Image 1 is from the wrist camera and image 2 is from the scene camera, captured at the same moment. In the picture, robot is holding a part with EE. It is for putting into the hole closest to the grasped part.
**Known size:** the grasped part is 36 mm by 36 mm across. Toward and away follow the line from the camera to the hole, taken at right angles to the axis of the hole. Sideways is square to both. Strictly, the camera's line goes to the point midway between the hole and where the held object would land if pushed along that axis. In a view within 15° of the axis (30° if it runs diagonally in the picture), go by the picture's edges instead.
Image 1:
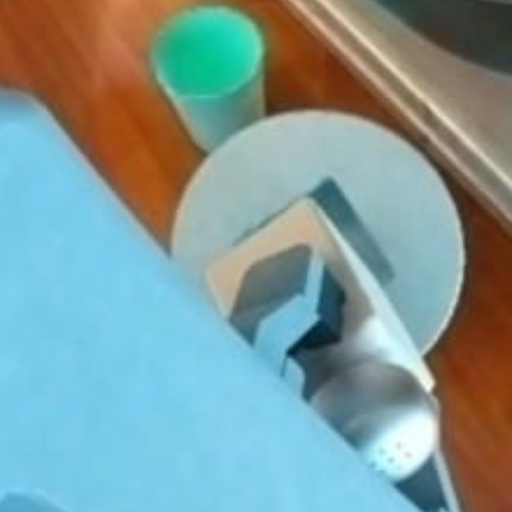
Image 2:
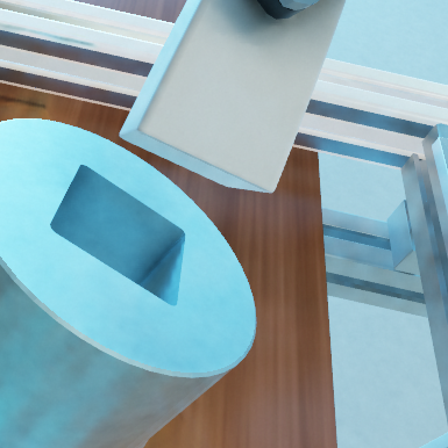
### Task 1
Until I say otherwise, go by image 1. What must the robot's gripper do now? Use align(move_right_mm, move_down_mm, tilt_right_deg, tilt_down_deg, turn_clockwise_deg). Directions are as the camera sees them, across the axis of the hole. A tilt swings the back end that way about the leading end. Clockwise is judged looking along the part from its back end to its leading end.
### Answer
align(1.7, -0.7, -24, -18, 2)

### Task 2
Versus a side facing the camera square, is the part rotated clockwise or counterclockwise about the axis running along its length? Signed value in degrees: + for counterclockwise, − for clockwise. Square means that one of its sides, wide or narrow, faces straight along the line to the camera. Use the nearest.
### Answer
11.5

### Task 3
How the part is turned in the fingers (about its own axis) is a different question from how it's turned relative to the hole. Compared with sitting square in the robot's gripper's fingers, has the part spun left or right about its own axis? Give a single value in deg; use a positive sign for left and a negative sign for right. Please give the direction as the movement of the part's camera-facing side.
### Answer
0.9
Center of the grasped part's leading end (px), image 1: (291, 275)
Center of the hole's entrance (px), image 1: (312, 258)
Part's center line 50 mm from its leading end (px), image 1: (346, 378)
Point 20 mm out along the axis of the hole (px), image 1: (301, 268)
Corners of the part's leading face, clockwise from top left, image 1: (201, 270), (307, 192), (375, 277), (276, 349)
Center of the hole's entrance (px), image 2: (125, 230)
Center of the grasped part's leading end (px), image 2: (188, 163)
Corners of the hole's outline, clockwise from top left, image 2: (81, 162), (186, 231), (176, 308), (48, 228)
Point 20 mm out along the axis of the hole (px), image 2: (166, 179)
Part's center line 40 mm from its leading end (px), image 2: (255, 15)
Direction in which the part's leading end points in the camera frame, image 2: [-0.40, 0.91, 0.11]
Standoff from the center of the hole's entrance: 27.3 mm
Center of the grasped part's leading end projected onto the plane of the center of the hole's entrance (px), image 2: (130, 234)
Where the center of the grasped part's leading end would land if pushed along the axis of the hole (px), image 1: (306, 260)
